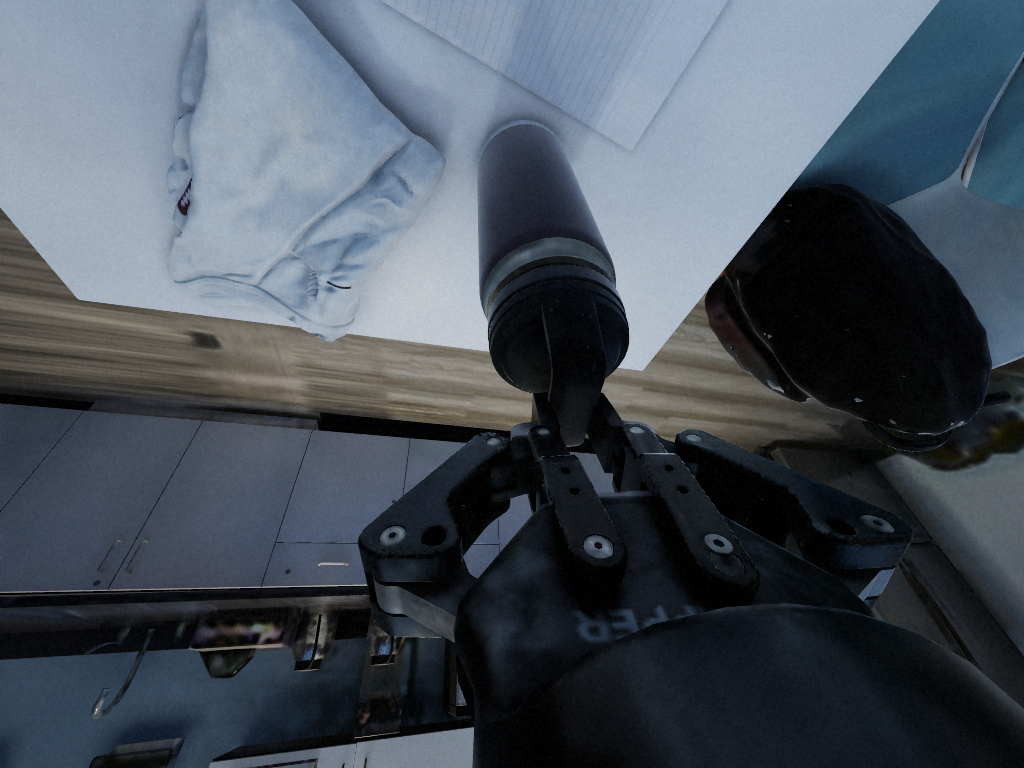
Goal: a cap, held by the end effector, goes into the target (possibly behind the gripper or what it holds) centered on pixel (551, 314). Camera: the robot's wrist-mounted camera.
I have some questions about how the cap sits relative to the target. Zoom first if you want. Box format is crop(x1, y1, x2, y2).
crop(410, 180, 700, 470)
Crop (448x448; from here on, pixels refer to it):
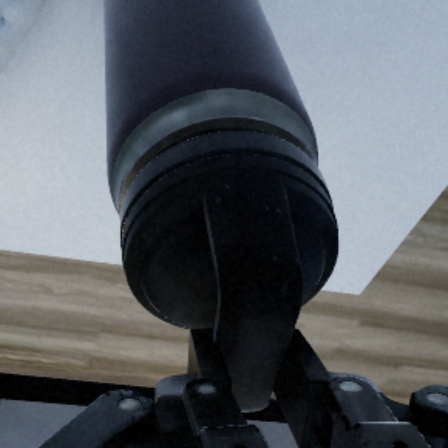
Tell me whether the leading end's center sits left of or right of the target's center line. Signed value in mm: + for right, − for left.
1
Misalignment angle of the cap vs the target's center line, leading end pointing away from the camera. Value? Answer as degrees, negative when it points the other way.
0.8
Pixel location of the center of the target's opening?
(218,207)
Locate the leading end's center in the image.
(220,207)
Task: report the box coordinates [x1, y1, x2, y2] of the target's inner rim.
[129, 126, 309, 269]
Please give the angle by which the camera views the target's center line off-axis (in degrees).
41.5°
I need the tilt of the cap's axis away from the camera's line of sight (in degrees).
40.8°
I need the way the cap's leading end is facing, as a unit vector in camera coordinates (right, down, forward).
[-0.04, -0.78, 0.63]
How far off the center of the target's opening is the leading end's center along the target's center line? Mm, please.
2 mm
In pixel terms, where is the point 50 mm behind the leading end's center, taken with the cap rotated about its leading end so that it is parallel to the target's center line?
(241,307)
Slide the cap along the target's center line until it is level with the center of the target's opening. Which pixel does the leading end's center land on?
(220,204)
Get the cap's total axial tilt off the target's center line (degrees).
1.8°
